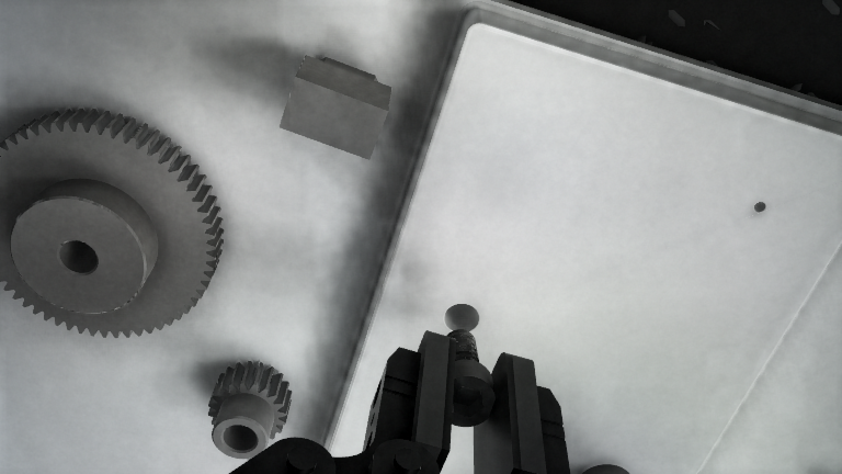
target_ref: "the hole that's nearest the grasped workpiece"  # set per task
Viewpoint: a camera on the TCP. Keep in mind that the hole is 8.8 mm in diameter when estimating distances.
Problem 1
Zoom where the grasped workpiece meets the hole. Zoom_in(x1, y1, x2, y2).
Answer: zoom_in(380, 260, 570, 450)
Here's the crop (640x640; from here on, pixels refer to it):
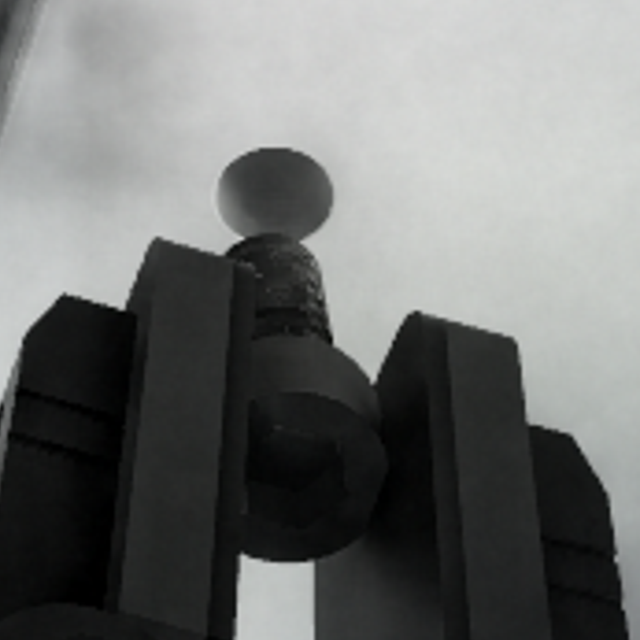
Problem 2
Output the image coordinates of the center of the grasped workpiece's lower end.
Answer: (266, 282)
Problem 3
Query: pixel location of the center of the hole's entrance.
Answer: (273, 197)
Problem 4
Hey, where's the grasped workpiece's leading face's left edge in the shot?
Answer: (209, 285)
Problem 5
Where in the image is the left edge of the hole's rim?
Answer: (215, 198)
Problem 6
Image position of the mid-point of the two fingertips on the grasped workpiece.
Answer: (284, 458)
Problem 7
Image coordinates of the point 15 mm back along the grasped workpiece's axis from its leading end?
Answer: (278, 380)
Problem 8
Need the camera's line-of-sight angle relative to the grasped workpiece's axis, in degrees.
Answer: 27
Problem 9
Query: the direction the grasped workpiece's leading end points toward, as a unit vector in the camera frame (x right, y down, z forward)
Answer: [-0.02, -0.33, 0.94]
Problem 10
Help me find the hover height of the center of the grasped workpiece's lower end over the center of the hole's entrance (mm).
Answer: 13.6
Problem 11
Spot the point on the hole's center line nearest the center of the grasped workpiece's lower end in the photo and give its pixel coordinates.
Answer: (276, 301)
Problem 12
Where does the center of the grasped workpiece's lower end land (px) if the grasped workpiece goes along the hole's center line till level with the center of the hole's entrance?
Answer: (263, 179)
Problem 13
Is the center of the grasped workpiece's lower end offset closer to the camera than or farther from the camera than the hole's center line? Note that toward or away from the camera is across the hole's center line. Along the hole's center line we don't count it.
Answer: closer
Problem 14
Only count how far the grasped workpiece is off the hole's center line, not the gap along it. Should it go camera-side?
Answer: No.
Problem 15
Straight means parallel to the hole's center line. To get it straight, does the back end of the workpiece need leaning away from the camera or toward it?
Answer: Away from the camera
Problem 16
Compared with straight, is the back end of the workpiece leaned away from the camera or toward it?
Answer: Toward the camera
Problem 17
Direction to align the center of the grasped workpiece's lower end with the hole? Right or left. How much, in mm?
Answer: 0.8 mm right
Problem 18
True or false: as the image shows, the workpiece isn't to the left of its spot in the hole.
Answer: False
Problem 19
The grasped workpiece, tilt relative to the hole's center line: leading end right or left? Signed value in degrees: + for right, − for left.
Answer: -3
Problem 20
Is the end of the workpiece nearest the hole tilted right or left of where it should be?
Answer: left
